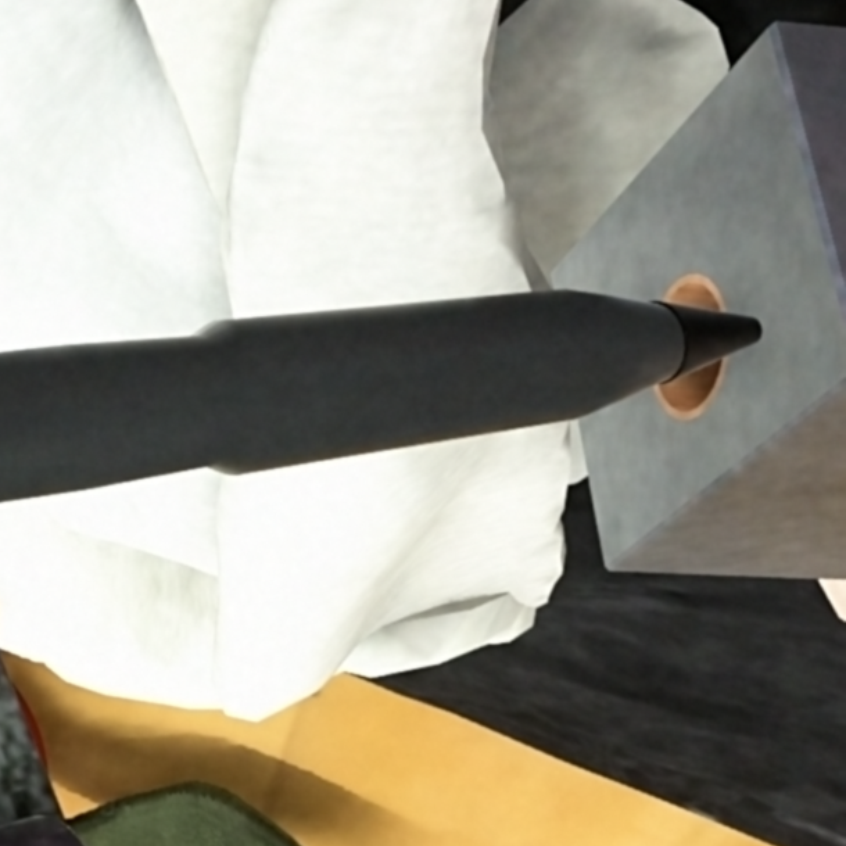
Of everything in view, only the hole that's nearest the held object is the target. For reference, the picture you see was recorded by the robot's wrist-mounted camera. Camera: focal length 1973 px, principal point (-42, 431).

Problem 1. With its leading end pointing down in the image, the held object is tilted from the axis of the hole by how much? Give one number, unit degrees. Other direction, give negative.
-8

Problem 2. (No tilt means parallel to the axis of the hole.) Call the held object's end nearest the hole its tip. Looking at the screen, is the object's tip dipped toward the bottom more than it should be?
No

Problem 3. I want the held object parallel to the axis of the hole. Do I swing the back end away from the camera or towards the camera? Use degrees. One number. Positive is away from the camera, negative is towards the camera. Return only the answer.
+14

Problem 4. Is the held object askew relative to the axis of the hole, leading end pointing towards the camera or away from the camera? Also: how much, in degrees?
Away, 14°

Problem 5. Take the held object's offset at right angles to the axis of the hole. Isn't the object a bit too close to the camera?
Yes

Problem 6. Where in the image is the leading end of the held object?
(752, 330)

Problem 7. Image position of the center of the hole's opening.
(687, 347)

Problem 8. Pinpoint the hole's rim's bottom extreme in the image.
(682, 412)

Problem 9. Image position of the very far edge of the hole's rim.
(654, 344)

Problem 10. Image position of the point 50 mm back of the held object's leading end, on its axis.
(213, 399)

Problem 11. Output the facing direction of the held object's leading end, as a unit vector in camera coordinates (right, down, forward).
[0.91, -0.12, 0.40]

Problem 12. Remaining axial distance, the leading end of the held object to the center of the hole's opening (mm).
8.2 mm

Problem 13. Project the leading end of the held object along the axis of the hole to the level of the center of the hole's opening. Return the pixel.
(845, 336)
